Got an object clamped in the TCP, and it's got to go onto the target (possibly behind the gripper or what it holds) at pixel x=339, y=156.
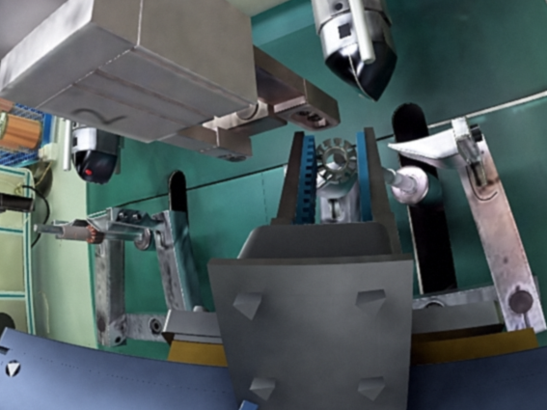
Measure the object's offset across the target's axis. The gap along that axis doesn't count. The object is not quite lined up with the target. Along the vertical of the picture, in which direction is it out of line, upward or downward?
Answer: Downward
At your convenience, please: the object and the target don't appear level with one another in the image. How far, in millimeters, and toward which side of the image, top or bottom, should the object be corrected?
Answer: Toward the top, 3 mm
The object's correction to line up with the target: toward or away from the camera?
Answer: Away
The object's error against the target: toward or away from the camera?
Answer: Toward
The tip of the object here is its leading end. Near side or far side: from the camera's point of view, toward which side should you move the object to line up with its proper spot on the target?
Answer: Far side
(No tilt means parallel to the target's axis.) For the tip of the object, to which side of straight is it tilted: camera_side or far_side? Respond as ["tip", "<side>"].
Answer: ["tip", "far_side"]
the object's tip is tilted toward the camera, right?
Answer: no
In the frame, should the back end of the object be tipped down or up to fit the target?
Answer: down
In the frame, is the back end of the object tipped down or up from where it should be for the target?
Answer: up
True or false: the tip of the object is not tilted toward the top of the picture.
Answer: True
